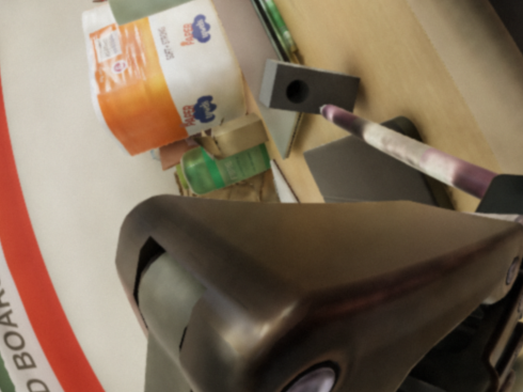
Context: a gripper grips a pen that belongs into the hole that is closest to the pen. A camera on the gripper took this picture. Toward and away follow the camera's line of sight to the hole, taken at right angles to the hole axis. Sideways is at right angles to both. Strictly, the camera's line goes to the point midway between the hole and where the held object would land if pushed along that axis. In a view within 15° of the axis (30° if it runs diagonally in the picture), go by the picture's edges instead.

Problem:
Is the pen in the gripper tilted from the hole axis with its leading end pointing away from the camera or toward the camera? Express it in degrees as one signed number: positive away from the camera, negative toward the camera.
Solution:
-1
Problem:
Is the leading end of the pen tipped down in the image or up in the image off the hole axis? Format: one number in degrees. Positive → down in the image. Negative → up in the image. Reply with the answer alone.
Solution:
1
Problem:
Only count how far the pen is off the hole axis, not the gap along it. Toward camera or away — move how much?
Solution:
10.2 mm toward the camera.
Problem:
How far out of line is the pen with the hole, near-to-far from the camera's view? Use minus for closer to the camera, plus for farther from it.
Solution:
+10.2 mm
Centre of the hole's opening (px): (297, 91)
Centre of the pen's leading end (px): (320, 107)
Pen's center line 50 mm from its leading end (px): (363, 129)
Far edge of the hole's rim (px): (307, 97)
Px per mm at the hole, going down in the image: 1.6
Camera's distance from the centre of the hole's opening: 24.7 cm
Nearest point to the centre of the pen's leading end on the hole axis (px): (308, 97)
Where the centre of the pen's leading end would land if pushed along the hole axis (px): (308, 101)
